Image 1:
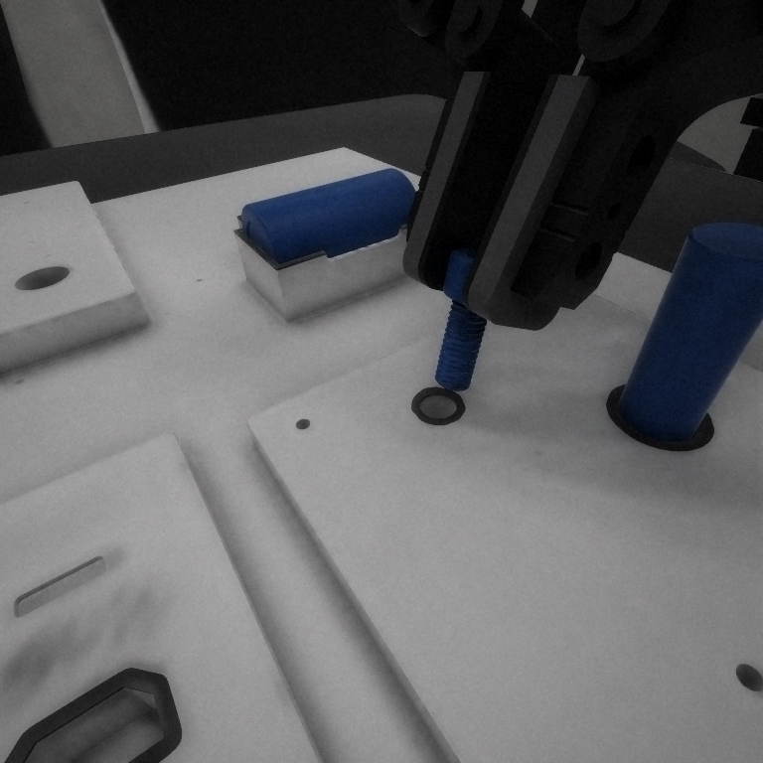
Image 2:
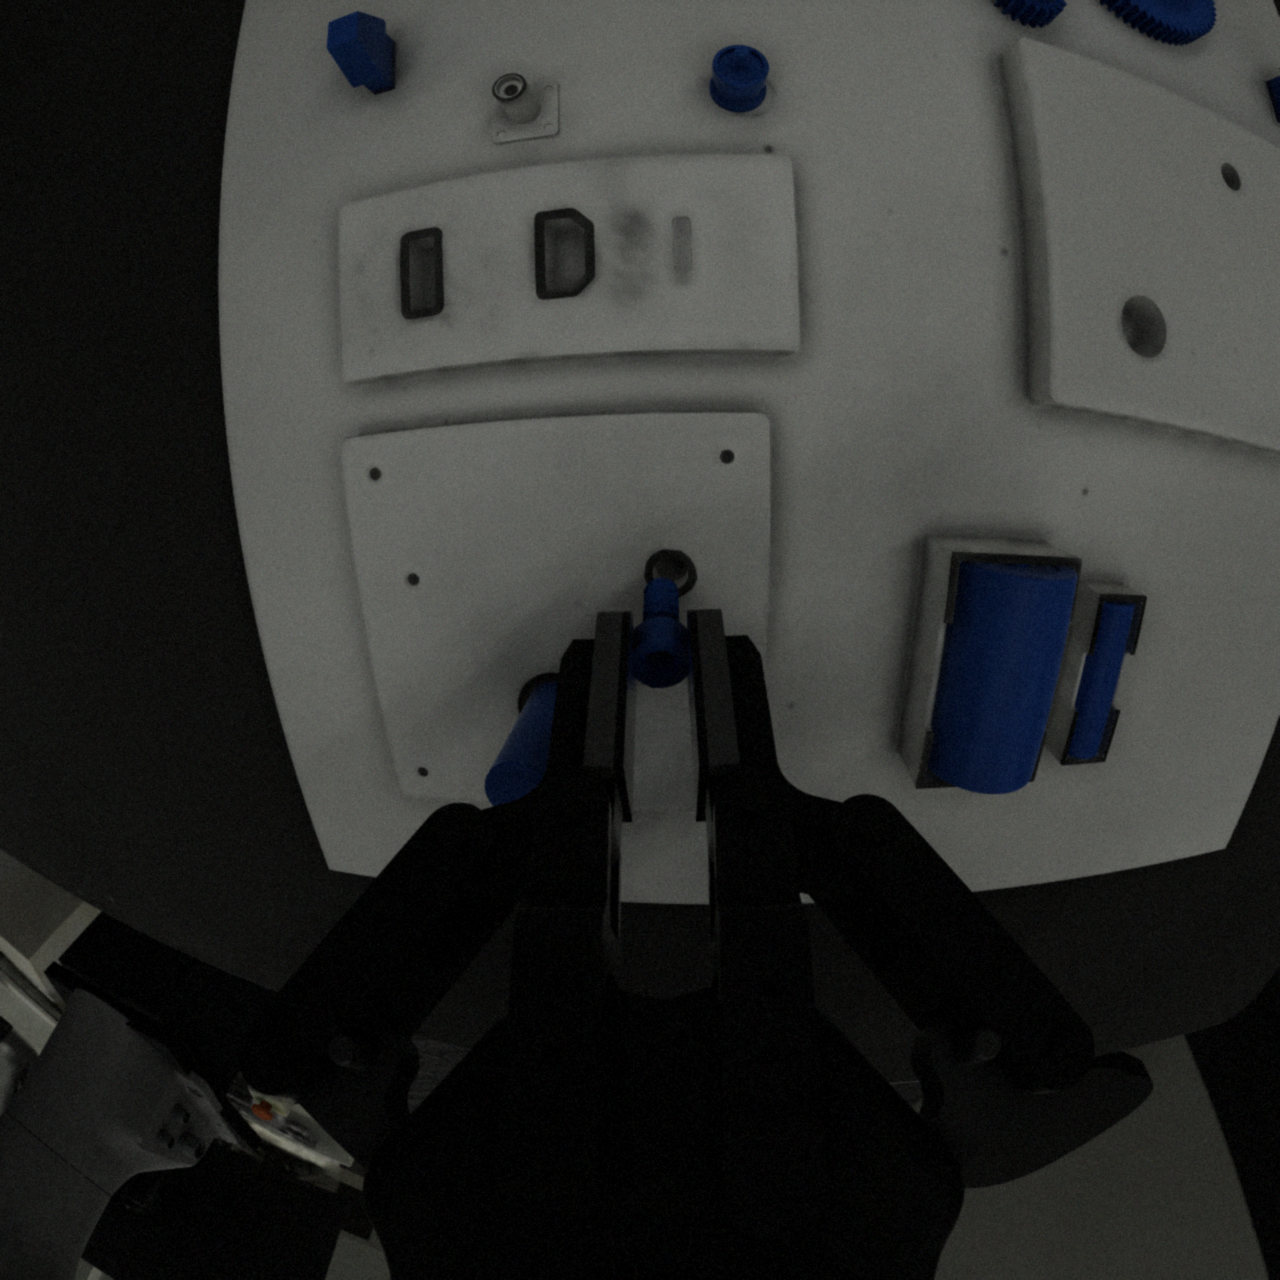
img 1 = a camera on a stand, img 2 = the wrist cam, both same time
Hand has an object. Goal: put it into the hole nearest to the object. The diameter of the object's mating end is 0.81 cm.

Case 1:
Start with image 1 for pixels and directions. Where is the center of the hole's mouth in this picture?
(438, 405)
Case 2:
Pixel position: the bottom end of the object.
(451, 382)
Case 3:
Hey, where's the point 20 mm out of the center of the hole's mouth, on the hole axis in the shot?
(441, 336)
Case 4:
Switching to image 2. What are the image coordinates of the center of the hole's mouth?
(670, 574)
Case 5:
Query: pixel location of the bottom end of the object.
(661, 591)
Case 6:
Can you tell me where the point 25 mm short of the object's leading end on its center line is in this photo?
(661, 653)
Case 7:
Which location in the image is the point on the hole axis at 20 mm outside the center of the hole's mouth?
(666, 598)
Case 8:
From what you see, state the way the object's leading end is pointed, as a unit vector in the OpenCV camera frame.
[0.02, -0.58, 0.82]
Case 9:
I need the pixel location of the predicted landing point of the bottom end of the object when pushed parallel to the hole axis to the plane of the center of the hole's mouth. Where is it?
(662, 582)
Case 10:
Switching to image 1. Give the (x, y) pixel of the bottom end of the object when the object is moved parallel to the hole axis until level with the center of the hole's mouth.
(450, 406)
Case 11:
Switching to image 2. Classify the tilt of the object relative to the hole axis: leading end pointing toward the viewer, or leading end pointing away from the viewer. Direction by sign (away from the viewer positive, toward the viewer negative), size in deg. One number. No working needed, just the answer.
-14
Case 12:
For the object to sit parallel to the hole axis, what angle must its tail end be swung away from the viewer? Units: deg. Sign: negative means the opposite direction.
-14
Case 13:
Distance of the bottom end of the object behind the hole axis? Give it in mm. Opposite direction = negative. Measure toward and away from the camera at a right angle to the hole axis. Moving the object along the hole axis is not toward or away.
2.4
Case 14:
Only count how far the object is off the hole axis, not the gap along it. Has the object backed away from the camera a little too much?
Yes
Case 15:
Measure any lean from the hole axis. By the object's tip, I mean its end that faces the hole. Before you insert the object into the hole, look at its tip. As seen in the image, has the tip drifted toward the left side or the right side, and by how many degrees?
The left side, 6 degrees
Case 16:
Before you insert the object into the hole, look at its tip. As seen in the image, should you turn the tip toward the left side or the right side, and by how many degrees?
The right side, 6 degrees
